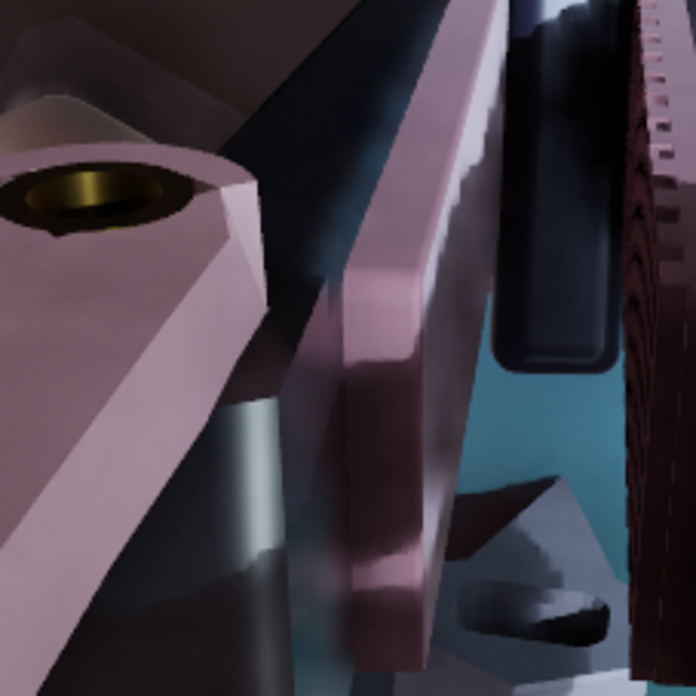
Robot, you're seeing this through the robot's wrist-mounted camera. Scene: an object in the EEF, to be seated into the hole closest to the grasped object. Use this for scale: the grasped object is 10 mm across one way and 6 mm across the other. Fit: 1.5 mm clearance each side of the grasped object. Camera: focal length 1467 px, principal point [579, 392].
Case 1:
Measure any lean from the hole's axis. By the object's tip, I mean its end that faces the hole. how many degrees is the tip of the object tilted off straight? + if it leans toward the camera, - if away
+10°
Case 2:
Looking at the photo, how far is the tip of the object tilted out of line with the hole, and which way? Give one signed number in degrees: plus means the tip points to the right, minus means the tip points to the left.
4°
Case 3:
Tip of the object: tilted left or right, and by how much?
Right by 4°
